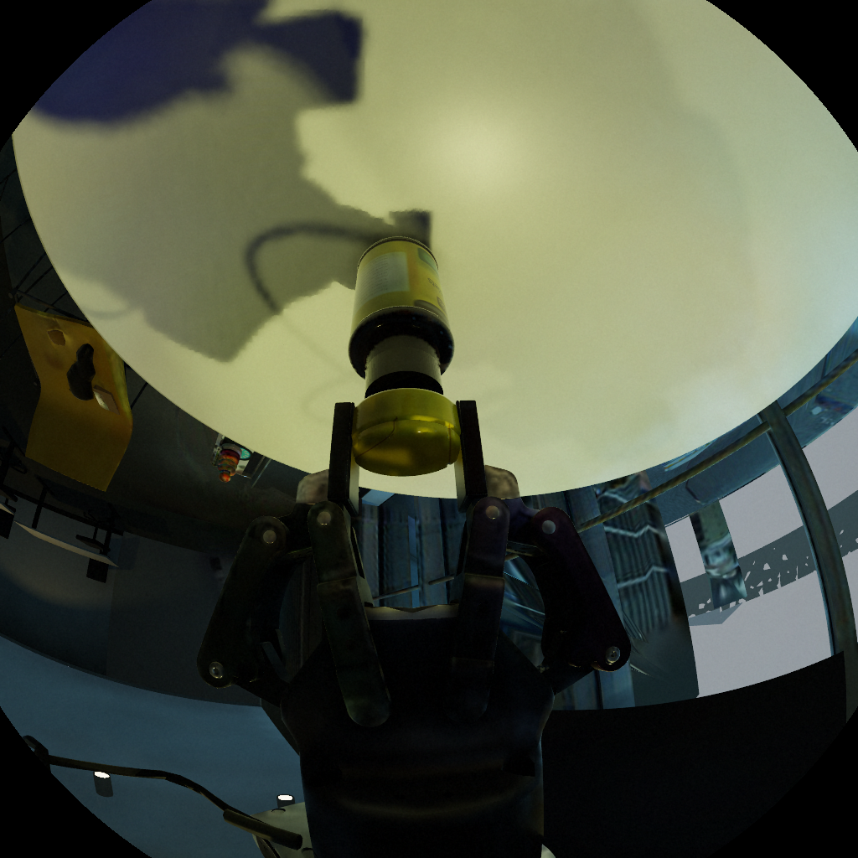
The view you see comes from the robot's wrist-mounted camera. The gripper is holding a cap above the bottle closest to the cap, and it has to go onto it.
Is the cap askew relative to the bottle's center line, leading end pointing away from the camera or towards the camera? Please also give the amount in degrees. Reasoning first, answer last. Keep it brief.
If it were straight, the cap would be seen about 54° from end-on
It's seen about 60° from end-on
Its back end leans 60 - 54 = 6° away from the camera, so its leading end points towards the camera
Answer: 6° towards
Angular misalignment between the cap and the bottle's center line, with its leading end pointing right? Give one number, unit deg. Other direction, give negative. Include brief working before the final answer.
Leading end at (405, 418)
10 mm back along its center line: (406, 442)
If it were straight, that would be at (406, 441)
The difference has a component of 0.2 px left
At about 2.76 px/mm, that's 0.2 / 2.76 = 0.1 mm
Its back end leans asin(0.1 / 10) = 1° that way, so its leading end points right
Answer: 1
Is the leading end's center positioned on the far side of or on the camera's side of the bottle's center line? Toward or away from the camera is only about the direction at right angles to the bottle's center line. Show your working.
Leading end at (405, 418), bottle at (404, 398)
Gap along the axis ≈ 15.0 mm
Pushed straight on, it lands at (403, 388)
Its miss has a component of 9.7 px towards the camera
Scale that way ≈ 1.56 px/mm
Offset = 9.7 / 1.56 = 6.2 mm
Answer: camera's side
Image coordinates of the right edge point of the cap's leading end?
(458, 416)
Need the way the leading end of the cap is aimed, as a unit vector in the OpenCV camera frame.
[-0.07, -0.88, 0.48]
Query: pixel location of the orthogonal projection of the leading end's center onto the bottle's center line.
(405, 428)
